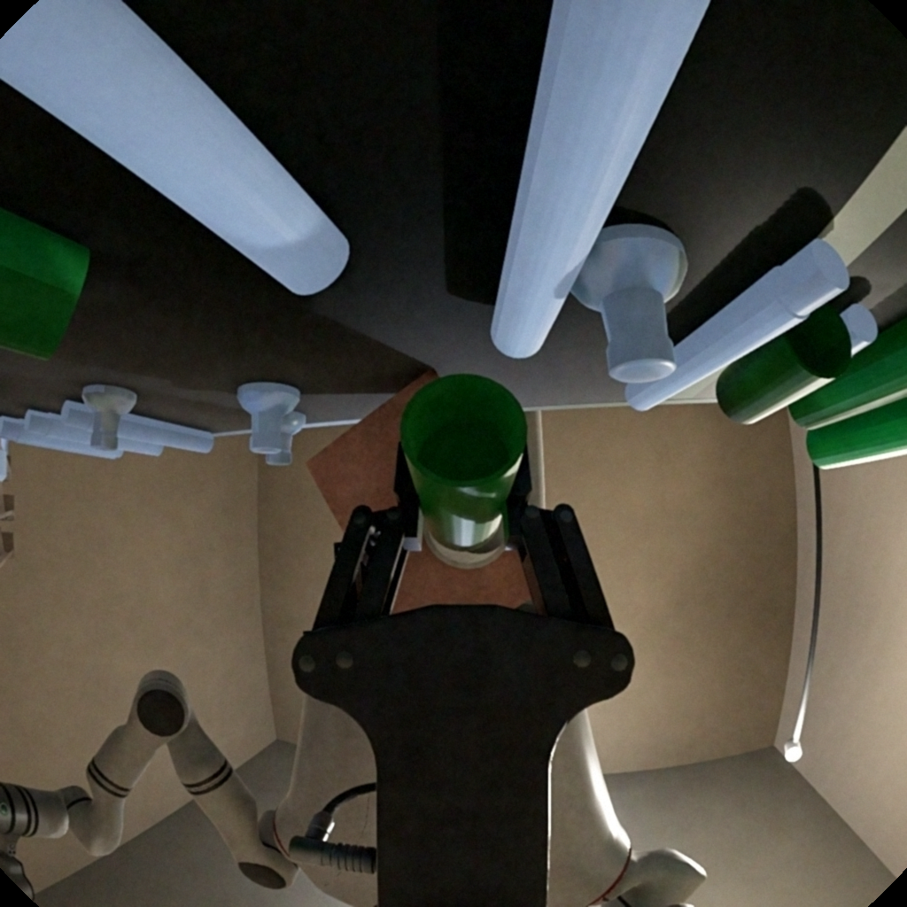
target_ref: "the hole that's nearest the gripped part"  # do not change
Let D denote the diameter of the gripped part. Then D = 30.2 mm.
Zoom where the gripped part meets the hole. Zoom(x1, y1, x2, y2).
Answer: zoom(270, 370, 560, 660)
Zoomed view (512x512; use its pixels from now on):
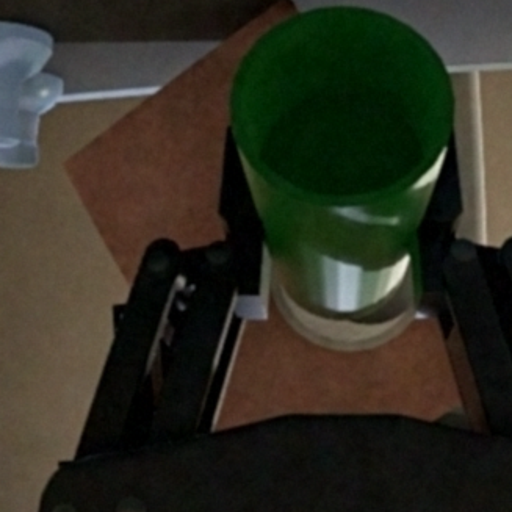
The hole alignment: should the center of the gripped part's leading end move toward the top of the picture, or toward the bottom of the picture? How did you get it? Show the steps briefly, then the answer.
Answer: Leading end at (340, 256), hole at (347, 270)
Gap along the axis ≈ 8.4 mm
Pushed straight in, it lands at (346, 255)
Its miss has a component of 14.3 px toward the top of the picture
Scale that way ≈ 4.12 px/mm
Offset = 14.3 / 4.12 = 3.5 mm
=> down
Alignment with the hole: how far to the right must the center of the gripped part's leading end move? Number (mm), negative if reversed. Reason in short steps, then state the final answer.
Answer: Leading end at (340, 256), hole at (347, 270)
Gap along the axis ≈ 8.4 mm
Pushed straight in, it lands at (346, 255)
Its miss has a component of 1.3 px to the left
Scale that way ≈ 4.08 px/mm
Offset = 1.3 / 4.08 = 0.3 mm
=> 0.3
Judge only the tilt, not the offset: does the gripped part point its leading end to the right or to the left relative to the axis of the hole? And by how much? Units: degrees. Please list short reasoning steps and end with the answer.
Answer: Leading end at (340, 256)
50 mm back along its center line: (341, 178)
If it were straight, that would be at (288, 261)
The difference has a component of 49.7 px to the right
At about 5.87 px/mm, that's 49.7 / 5.87 = 8.5 mm
Its tail end leans asin(8.5 / 50) = 10° that way, so its leading end points to the left
=> left, 10°
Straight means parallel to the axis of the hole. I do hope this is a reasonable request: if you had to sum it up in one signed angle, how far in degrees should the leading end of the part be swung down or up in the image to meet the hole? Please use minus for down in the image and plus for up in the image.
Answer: +16°
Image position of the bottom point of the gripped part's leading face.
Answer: (340, 321)
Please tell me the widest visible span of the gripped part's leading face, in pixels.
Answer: 131 px
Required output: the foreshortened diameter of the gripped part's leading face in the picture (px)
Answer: 125 px
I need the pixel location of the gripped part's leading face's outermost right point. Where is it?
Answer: (406, 259)
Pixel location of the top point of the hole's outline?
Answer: (347, 198)
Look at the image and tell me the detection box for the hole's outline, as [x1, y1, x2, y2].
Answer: [278, 199, 418, 340]
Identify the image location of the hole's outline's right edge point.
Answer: (419, 269)
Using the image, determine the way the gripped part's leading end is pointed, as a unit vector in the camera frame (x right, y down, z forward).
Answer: [0.02, 0.40, 0.92]
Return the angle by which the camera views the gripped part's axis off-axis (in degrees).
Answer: 15°
